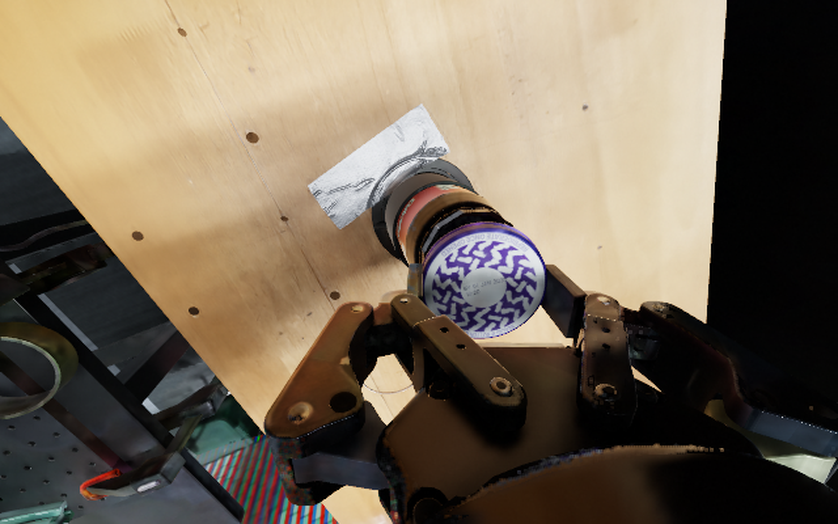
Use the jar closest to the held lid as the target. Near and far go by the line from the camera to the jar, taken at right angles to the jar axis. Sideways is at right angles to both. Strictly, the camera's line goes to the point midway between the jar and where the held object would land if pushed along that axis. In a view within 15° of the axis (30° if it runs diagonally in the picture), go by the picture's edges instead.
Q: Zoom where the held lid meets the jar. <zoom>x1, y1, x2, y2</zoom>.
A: <zoom>410, 150, 630, 370</zoom>
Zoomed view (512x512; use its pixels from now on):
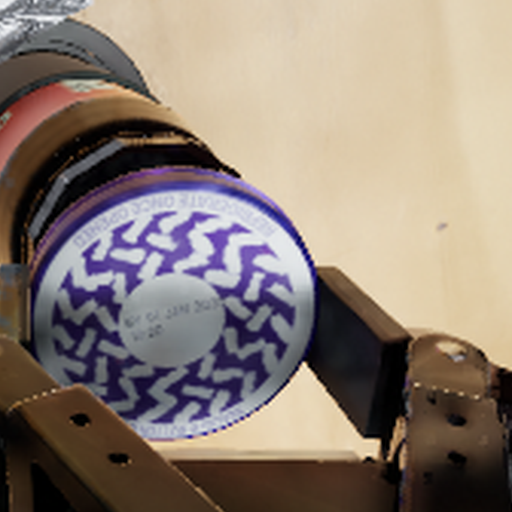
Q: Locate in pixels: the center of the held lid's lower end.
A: [165, 304]
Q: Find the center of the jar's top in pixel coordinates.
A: [149, 261]
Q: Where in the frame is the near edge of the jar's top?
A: [72, 177]
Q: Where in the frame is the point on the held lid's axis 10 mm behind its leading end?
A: [172, 325]
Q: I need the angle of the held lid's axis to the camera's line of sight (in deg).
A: 30
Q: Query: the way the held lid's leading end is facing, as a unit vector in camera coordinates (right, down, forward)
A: [0.01, -0.42, 0.91]
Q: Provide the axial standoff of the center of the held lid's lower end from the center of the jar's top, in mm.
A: 12.9
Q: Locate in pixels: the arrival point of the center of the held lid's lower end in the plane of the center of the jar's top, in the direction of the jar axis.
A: [146, 283]
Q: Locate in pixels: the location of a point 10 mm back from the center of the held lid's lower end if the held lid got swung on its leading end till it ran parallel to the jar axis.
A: [181, 323]
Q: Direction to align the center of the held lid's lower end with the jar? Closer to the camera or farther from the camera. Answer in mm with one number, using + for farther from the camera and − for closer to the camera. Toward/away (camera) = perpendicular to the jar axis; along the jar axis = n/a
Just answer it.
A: -3.8
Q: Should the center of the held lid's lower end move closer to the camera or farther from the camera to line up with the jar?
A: Closer
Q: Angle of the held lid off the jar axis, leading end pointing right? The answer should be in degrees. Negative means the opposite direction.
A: +11
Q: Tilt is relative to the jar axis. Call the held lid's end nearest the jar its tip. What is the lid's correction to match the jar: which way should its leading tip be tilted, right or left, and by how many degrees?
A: Left, 11 degrees
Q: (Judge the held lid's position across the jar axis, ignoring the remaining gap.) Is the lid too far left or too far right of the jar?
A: left
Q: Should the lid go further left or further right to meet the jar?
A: right
